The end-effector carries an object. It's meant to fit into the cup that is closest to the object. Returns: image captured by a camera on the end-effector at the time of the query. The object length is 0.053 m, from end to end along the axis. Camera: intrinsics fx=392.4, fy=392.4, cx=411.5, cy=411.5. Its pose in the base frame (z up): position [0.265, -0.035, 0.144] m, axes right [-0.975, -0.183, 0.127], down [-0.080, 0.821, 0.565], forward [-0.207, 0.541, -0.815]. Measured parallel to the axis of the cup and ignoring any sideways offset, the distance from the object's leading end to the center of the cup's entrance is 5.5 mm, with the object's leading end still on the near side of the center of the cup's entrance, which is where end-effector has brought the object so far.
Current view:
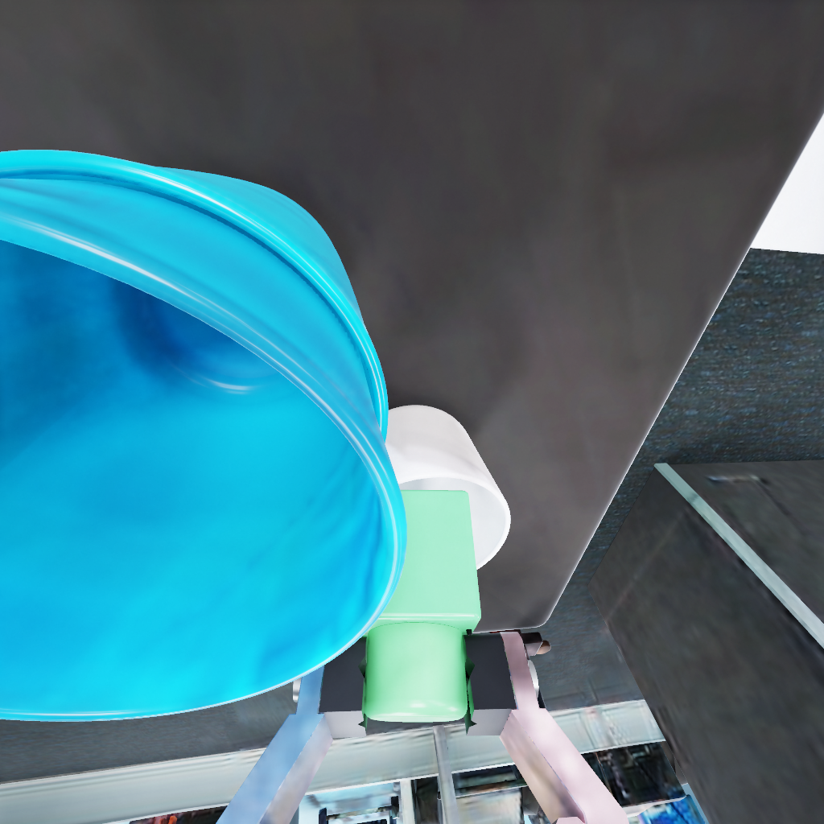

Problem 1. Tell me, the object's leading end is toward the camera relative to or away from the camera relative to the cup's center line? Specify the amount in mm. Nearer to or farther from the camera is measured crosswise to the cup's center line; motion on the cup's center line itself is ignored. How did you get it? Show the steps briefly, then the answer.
Leading end at (414, 512), cup at (426, 536)
Gap along the axis ≈ 5.5 mm
Pushed straight in, it lands at (412, 500)
Its miss has a component of 38.3 px toward the camera
Scale that way ≈ 1.87 px/mm
Offset = 38.3 / 1.87 = 20.5 mm
Answer: Toward, 20.5 mm
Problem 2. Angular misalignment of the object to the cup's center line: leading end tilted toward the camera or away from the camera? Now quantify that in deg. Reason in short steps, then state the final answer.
If it were straight, the object would be seen about 50° from end-on
It's seen about 63° from end-on
Its rear end leans 63 - 50 = 13° away from the camera, so its leading end points toward the camera
Answer: Toward, 13 degrees
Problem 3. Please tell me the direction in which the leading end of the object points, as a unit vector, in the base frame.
[-0.08, -0.27, -0.96]
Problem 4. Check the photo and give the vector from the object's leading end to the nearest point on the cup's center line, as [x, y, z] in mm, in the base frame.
[-8.7, 18.7, 0.0]
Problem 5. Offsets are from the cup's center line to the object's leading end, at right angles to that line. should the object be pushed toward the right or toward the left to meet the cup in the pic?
toward the right
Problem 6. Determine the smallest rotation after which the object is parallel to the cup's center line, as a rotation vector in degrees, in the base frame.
[15, -5, 0]
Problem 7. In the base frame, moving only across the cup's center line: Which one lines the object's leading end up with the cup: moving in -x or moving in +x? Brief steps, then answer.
Move right ≈ 2.5 mm, along [-0.95, -0.31, 0.00]
Move away from the camera ≈ 20.5 mm, along [-0.31, 0.95, 0.00]
x: 2.5 × -0.95 + 20.5 × -0.31 = -8.7 mm
Answer: -x
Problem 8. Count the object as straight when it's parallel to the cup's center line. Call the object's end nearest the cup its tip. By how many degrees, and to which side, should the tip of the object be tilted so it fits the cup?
9° to the left
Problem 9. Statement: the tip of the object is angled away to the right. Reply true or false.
true
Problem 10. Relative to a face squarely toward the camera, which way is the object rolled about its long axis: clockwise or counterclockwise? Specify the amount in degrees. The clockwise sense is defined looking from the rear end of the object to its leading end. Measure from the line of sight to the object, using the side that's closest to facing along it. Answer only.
Clockwise, 1 degree
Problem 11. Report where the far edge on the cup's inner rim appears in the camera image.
(434, 581)
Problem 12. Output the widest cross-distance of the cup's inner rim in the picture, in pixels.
161 px
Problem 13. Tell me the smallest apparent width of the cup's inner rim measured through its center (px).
103 px
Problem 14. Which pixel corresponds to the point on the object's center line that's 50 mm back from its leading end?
(415, 703)
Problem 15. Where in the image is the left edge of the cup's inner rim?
(346, 551)
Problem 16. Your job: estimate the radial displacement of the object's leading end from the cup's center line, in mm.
20.6 mm
